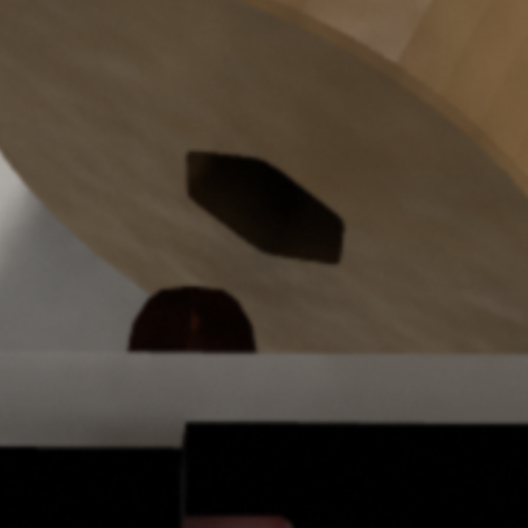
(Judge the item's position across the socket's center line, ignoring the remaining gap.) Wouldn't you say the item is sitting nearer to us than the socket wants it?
No

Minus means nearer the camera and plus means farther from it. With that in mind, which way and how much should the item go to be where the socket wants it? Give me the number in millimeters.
-4 mm

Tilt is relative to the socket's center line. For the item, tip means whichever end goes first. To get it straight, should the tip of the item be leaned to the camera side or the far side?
Lean it 10° to the far side.

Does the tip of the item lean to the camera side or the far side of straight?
It leans to the camera side, by 10°.

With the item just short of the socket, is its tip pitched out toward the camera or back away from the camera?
Out toward the camera

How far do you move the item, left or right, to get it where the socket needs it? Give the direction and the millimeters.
1 mm right

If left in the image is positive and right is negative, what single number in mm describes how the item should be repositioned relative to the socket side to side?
-1 mm

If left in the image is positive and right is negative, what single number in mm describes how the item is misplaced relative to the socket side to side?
+1 mm

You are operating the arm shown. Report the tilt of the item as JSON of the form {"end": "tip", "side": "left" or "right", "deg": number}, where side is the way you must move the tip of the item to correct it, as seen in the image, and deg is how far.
{"end": "tip", "side": "right", "deg": 28}
